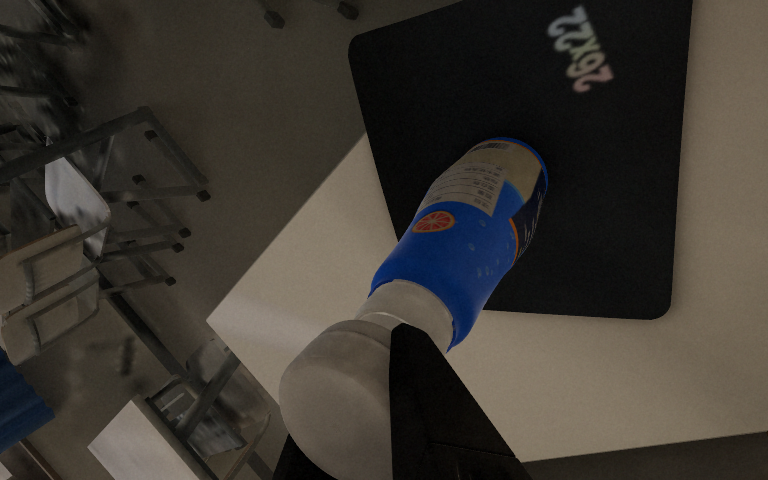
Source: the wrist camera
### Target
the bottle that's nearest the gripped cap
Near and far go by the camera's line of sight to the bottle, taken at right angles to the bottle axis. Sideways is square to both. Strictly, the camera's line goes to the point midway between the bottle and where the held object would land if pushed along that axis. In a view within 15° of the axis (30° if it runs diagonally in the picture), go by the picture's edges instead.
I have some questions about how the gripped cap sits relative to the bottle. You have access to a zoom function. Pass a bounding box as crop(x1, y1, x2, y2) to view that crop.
crop(300, 250, 530, 480)
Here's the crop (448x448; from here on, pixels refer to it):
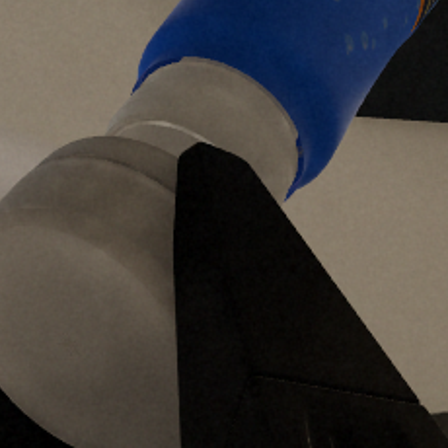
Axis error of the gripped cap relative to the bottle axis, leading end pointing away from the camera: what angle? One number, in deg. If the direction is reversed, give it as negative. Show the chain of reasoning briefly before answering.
If it were straight, the gripped cap would be seen about 56° from end-on
It's seen about 47° from end-on
Its rear end leans 56 - 47 = 9° closer to the camera, so its leading end points farther from the camera
So: 9
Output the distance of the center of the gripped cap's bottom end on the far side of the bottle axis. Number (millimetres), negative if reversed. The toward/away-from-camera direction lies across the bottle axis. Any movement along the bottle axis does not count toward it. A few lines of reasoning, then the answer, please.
Leading end at [139, 250], bottle at [175, 192]
Gap along the axis ≈ 15.7 mm
Pushed straight on, it lands at [181, 184]
Its miss has a component of 9.9 px closer to the camera
Scale that way ≈ 3.74 px/mm
Offset = 9.9 / 3.74 = 2.6 mm
So: -2.6
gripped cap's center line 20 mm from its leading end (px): [70, 343]
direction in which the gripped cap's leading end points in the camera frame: [0.42, -0.28, 0.86]
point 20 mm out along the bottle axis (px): [119, 278]
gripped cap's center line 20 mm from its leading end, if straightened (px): [68, 358]
